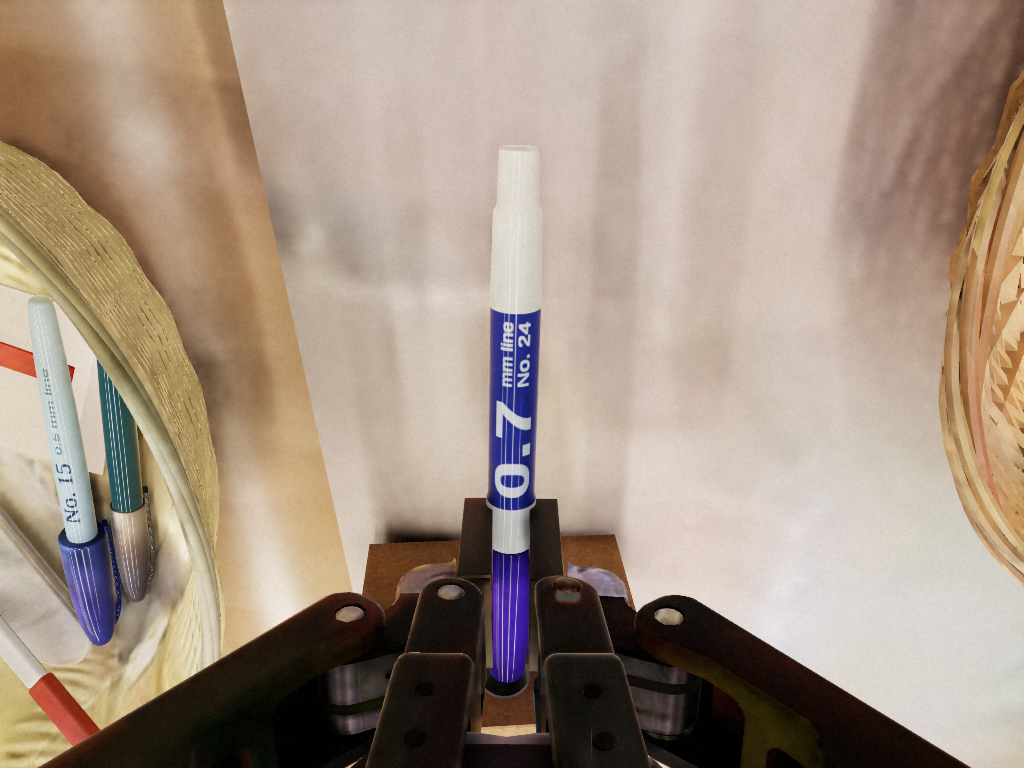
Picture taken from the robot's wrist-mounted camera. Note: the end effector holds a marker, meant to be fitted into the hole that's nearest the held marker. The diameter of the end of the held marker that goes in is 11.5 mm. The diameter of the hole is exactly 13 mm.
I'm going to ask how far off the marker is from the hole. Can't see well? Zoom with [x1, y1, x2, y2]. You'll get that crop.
[450, 570, 640, 760]
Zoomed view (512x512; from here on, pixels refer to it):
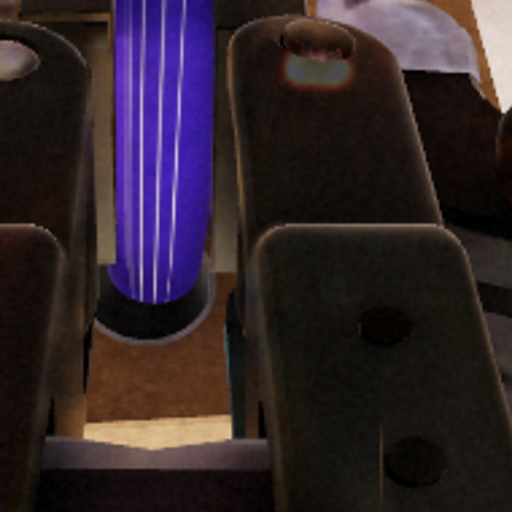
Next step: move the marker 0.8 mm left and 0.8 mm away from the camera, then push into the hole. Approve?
No. That move goes the wrong way. Tilt the marker's rear end 6 deg toward the camera, pivoting on its leading end. Move the marker 0.8 mm left and 0.8 mm toward the camera. Then slide it straight in.
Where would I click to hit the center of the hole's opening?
(146, 282)
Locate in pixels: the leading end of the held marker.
(154, 265)
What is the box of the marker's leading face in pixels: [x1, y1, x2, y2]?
[106, 229, 201, 304]
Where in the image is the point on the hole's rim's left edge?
(81, 281)
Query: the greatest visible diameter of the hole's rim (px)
128 px
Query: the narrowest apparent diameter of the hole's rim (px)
111 px
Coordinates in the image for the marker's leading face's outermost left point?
(106, 265)
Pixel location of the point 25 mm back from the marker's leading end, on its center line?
(158, 74)
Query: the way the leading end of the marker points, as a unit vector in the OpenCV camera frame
[-0.02, 0.91, 0.42]
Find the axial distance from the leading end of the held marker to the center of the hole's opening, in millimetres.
1.5 mm
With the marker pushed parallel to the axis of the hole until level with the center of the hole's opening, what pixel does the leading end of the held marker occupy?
(153, 275)
